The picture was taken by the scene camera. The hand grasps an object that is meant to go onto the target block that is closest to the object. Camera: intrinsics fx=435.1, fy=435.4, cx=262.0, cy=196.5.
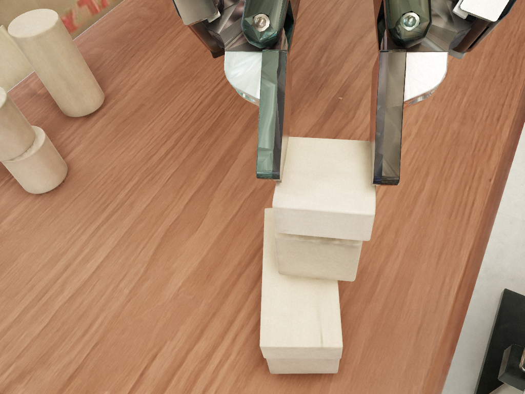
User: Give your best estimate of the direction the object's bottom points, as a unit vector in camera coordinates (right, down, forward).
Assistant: [0.09, 0.61, 0.79]
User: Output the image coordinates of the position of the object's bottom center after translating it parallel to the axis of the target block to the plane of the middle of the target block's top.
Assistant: (325, 211)
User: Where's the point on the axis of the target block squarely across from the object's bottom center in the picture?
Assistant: (320, 192)
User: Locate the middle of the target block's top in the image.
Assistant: (320, 202)
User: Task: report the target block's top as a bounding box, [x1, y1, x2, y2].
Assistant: [272, 167, 364, 244]
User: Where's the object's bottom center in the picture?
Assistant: (325, 200)
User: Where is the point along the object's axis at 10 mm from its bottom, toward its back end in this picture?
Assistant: (326, 181)
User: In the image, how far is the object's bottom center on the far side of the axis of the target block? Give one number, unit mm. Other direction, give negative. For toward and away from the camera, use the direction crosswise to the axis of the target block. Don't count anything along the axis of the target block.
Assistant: -3.5
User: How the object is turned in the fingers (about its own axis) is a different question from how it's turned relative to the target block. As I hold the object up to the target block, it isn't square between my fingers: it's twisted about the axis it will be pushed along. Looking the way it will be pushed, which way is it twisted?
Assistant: Clockwise
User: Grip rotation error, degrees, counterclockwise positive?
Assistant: -2°
